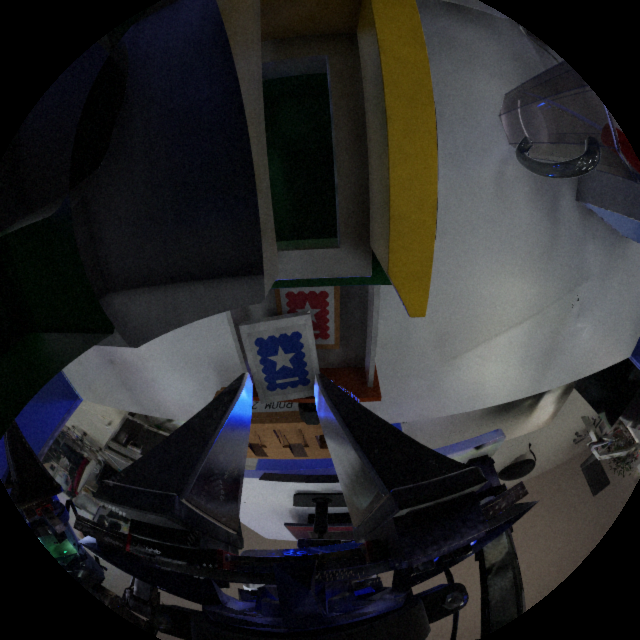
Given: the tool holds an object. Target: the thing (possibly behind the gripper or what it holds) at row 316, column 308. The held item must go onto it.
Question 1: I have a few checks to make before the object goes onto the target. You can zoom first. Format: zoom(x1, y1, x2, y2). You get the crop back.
zoom(170, 220, 390, 440)
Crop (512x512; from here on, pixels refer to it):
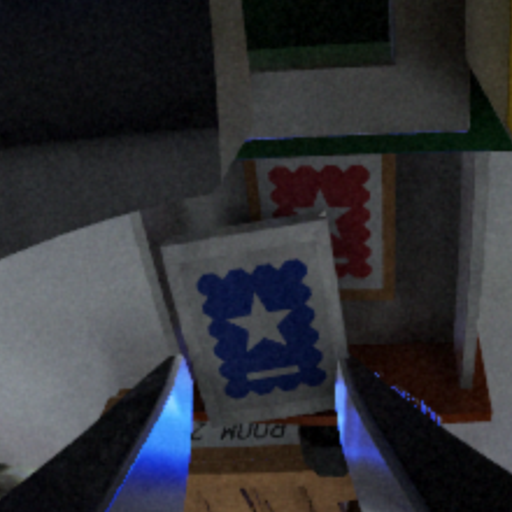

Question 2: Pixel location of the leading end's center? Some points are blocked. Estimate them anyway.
(263, 319)

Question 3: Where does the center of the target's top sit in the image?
(323, 225)

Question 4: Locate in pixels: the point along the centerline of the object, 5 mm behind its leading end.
(263, 331)

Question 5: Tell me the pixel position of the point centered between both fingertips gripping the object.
(276, 368)

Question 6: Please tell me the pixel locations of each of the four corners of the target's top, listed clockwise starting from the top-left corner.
(241, 135), (397, 134), (394, 302), (261, 300)

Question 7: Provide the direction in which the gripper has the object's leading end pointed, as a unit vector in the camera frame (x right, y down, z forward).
[-0.13, -0.30, 0.95]

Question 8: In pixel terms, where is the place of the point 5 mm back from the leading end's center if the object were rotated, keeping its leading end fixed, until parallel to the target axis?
(259, 335)

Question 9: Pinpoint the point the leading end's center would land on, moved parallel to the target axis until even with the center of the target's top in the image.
(277, 270)

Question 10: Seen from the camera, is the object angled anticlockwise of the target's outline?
Yes

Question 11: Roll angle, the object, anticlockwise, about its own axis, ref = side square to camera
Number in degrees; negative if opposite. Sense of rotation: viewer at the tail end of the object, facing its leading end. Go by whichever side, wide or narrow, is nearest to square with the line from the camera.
12

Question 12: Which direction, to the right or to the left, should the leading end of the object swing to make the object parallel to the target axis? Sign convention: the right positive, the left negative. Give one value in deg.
7

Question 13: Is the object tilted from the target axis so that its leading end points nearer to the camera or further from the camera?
Further

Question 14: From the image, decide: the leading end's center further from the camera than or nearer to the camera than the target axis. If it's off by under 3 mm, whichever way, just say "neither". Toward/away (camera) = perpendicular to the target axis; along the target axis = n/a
Further

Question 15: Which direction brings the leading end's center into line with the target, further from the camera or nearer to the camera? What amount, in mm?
14.4 mm nearer
